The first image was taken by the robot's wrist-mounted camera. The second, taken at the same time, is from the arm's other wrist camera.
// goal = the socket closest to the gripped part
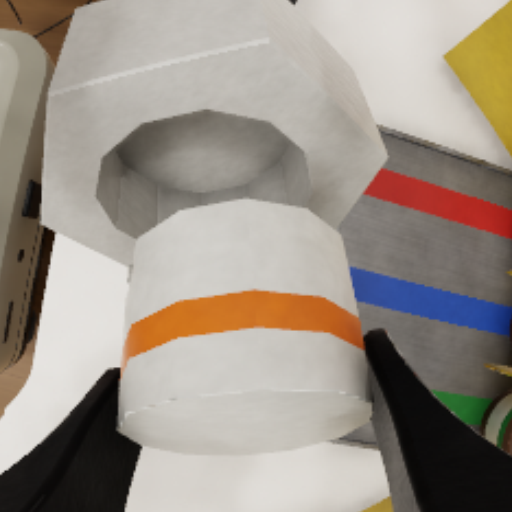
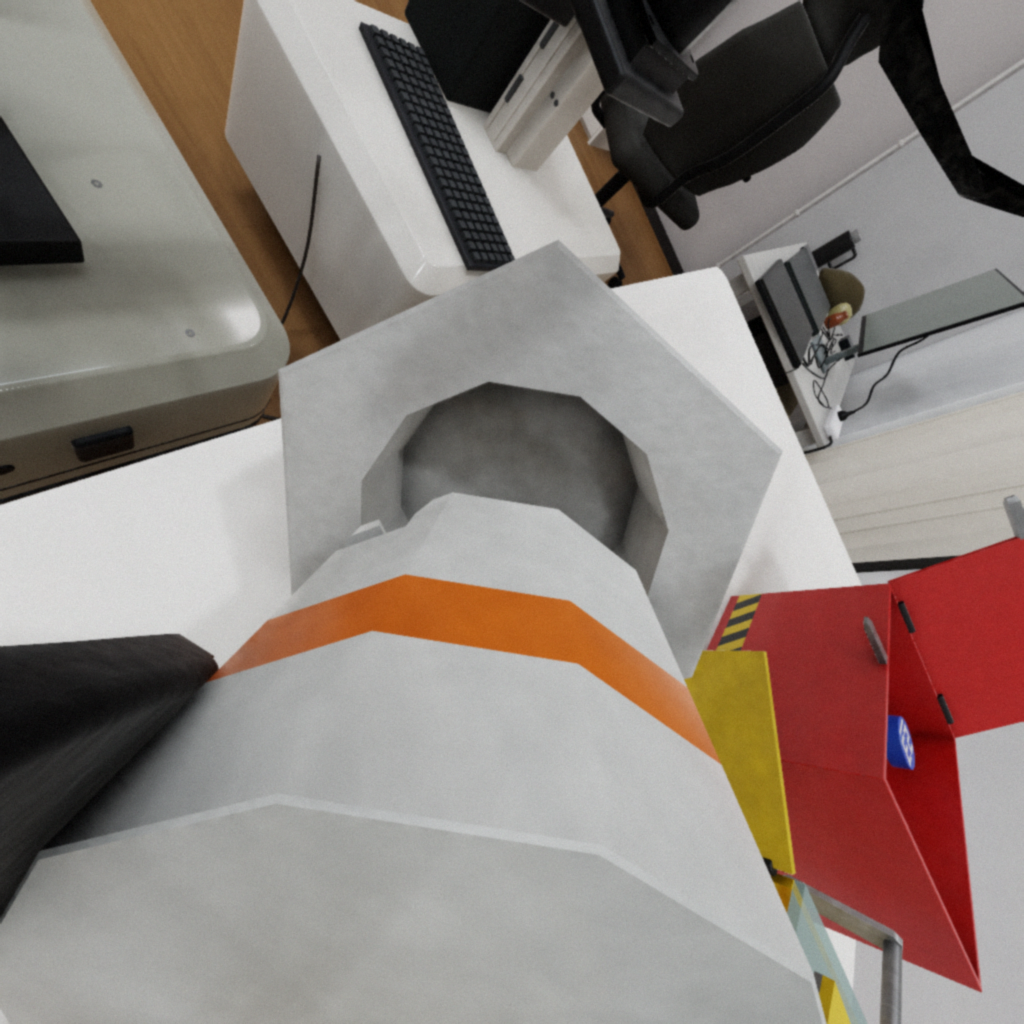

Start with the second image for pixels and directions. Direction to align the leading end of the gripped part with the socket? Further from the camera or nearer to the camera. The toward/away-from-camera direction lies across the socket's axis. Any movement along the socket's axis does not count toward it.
nearer

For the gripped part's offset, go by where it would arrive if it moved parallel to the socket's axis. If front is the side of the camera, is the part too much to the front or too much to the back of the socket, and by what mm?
Too much to the back, 15 mm.

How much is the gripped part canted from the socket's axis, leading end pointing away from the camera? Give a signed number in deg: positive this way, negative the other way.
1

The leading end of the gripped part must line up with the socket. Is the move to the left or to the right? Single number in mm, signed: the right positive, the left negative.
2

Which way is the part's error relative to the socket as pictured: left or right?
Left

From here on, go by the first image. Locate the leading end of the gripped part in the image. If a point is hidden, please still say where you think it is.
(237, 269)

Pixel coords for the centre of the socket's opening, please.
(204, 194)

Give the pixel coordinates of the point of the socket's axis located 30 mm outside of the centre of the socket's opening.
(208, 281)

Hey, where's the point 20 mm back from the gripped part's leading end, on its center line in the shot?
(241, 330)

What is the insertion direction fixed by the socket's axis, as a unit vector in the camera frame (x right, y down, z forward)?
[-0.01, -0.75, 0.66]

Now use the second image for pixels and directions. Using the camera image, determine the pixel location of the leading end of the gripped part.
(481, 657)

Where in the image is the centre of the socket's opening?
(508, 542)

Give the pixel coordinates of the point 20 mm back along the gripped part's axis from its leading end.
(463, 755)

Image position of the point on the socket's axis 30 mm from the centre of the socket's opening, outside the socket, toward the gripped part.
(495, 632)

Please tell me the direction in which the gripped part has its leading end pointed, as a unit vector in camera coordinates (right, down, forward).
[0.06, -0.36, 0.93]

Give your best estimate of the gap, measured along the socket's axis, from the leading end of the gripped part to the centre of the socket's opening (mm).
19

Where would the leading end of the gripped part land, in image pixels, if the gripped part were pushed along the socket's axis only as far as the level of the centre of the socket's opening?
(492, 598)

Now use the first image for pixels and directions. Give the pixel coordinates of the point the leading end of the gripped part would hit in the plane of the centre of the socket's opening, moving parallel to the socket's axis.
(233, 217)

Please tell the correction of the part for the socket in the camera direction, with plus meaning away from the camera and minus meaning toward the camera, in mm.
-12 mm

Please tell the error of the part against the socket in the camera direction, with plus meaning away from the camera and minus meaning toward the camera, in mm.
+12 mm

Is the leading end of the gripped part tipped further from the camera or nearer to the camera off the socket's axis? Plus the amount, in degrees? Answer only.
1° further

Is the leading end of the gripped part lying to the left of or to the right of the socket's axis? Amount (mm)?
8 mm right

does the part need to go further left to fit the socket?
yes
